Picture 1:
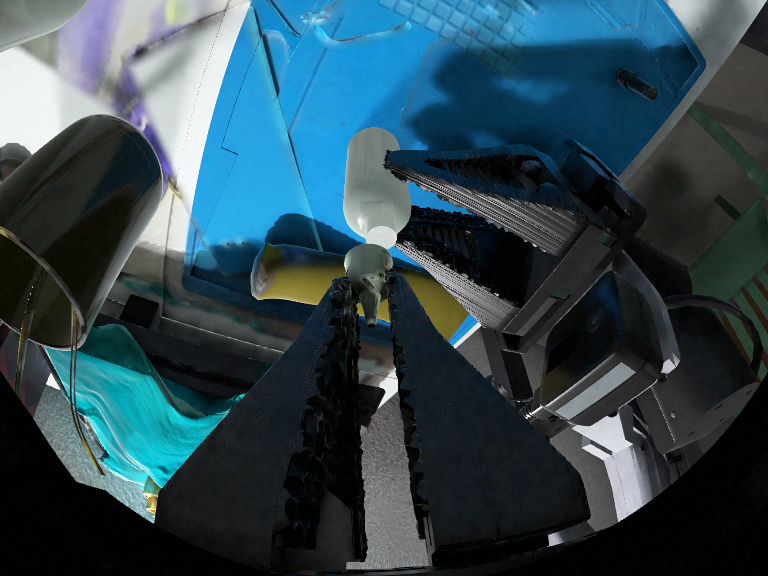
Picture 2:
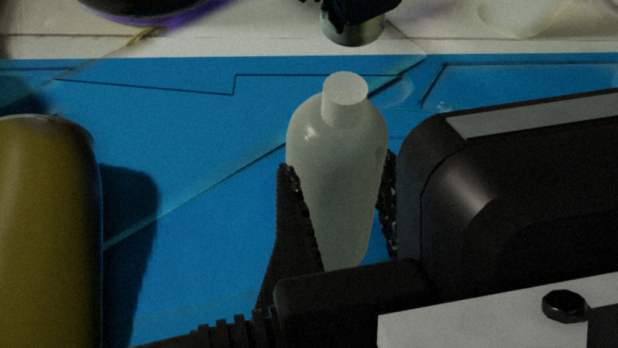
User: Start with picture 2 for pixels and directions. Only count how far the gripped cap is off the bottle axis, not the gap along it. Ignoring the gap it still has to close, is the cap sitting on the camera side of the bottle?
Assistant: No

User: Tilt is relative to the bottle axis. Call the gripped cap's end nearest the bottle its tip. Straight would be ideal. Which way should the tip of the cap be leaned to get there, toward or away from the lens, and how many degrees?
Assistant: Toward the lens, 3°

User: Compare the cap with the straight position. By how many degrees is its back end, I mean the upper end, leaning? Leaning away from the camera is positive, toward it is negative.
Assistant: -3°

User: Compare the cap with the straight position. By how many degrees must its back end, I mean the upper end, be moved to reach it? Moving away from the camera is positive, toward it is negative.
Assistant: +3°

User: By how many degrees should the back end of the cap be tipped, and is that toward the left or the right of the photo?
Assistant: 3°, toward the right.

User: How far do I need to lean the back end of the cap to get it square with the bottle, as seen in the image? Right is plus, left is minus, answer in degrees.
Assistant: 3°
